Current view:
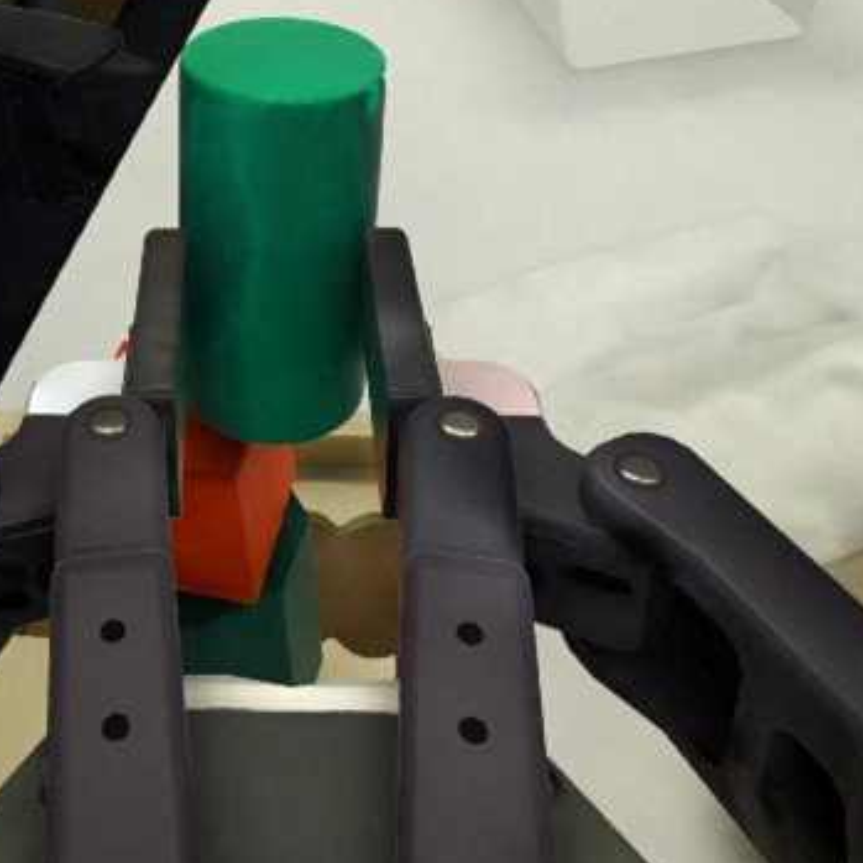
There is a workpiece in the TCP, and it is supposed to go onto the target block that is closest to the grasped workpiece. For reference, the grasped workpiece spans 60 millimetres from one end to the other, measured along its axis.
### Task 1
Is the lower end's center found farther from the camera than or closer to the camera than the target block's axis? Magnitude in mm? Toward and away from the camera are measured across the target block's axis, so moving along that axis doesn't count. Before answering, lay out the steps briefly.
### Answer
Lower end at [271, 381], target block at [174, 402]
Gap along the axis ≈ 3.5 mm
Pushed straight on, it lands at [274, 397]
Its miss has a component of 14.0 px closer to the camera
Scale that way ≈ 4.33 px/mm
Offset = 14.0 / 4.33 = 3.2 mm
Final answer: 3.2 mm closer

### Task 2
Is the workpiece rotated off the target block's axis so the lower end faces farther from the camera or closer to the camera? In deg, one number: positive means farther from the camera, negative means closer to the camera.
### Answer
-2

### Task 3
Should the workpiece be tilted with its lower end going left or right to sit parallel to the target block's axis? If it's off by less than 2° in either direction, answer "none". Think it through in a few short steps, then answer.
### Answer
Lower end at [271, 381]
50 mm back along its center line: [280, 115]
If it were straight, that would be at [232, 126]
The difference has a component of 50.1 px right
At about 6.69 px/mm, that's 50.1 / 6.69 = 7.5 mm
Its top leans asin(7.5 / 50) = 9° that way, so its lower end points left
Final answer: Right

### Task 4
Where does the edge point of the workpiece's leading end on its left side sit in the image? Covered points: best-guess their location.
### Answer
[179, 388]

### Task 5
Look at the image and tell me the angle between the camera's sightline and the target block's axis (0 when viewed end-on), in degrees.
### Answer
47

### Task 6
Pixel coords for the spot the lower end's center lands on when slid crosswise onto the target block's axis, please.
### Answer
[170, 387]
